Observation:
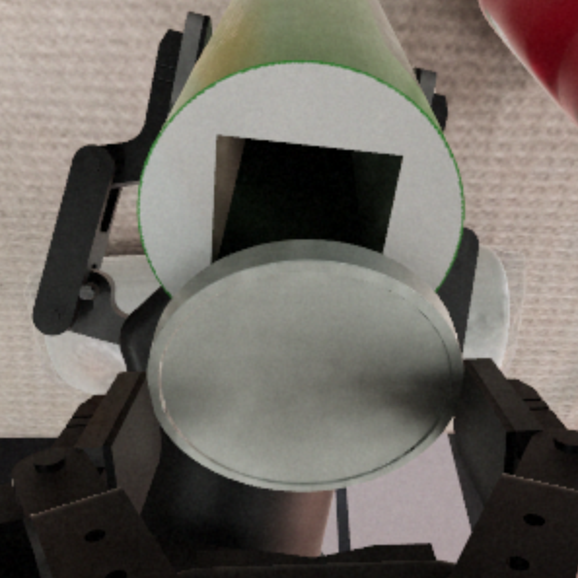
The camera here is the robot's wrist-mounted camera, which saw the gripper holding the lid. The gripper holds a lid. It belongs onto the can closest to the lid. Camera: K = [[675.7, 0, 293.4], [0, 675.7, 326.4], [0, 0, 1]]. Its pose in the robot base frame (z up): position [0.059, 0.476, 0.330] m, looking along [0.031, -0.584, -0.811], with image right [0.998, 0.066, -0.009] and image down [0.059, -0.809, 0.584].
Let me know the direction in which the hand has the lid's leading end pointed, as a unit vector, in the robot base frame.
[-0.02, 0.05, -1.00]
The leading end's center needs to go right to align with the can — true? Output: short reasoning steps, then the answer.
Leading end at (304, 368), can at (299, 230)
Gap along the axis ≈ 2.9 mm
Pushed straight on, it lands at (304, 360)
Its miss has a component of 4.4 px right
Scale that way ≈ 4.6 px/mm
Offset = 4.4 / 4.6 = 1.0 mm
Answer: no
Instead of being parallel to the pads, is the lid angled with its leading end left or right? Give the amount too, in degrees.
right, 1°
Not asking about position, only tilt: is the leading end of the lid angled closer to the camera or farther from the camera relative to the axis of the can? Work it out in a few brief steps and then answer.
If it were straight, the lid would be seen about 39° from end-on
It's seen about 42° from end-on
Its rear end leans 42 - 39 = 3° farther from the camera, so its leading end points closer to the camera
Answer: closer
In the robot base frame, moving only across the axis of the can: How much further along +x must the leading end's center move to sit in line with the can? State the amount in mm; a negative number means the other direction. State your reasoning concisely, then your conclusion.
Move right ≈ -1.0 mm, along [1.00, 0.08, 0.00]
Move farther from the camera ≈ -33.9 mm, along [0.08, -1.00, 0.00]
x: -1.0 × 1.0 + -33.9 × 0.08 = -3.7 mm
Answer: -3.7
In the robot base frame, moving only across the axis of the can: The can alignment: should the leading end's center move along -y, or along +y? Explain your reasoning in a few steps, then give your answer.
Move right ≈ -1.0 mm, along [1.00, 0.08, 0.00]
Move farther from the camera ≈ -33.9 mm, along [0.08, -1.00, 0.00]
y: -1.0 × 0.08 + -33.9 × -1.0 = 33.8 mm
Answer: +y
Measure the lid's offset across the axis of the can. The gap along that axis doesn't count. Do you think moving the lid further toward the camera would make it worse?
No
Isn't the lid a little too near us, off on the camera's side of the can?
No
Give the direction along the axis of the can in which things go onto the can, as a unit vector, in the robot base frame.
[0.00, 0.00, -1.00]
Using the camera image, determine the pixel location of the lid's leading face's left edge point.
(153, 370)
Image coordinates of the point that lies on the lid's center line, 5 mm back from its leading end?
(305, 383)
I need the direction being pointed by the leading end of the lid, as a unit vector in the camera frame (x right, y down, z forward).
[0.00, -0.63, 0.78]
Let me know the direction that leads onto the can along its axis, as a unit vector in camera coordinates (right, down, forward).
[0.01, -0.58, 0.81]
